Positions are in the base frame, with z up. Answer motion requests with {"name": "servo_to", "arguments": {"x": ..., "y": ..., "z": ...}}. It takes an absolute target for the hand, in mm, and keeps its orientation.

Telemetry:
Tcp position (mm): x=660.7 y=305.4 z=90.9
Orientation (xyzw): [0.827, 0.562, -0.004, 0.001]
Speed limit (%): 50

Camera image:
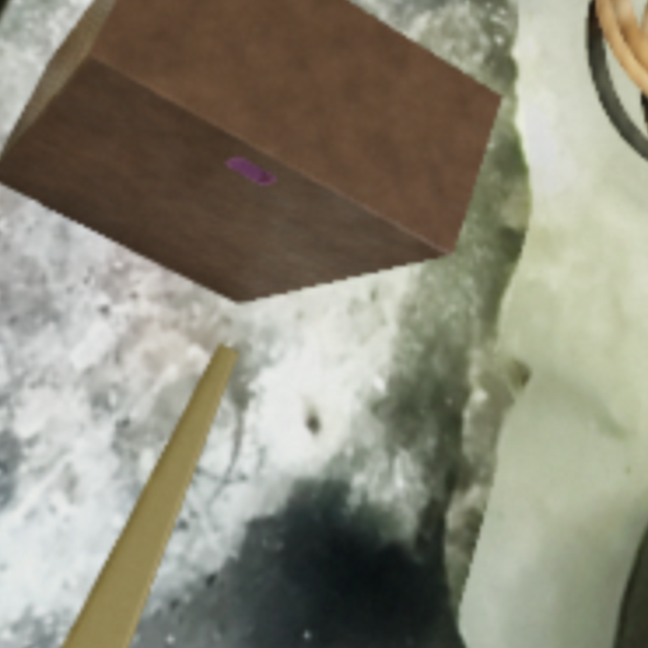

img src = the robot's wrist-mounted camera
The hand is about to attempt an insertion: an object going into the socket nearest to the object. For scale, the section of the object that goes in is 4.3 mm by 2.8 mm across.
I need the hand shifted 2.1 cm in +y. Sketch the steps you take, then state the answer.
Now at x=660.7 y=305.4 z=90.9
Move by x=0.0 y=21.0 z=0.0
x: 660.7 + 0.0 = 660.7
y: 305.4 + 21.0 = 326.4
z: 90.9 + 0.0 = 90.9
Answer: {"name": "servo_to", "arguments": {"x": 660.7, "y": 326.4, "z": 90.9}}
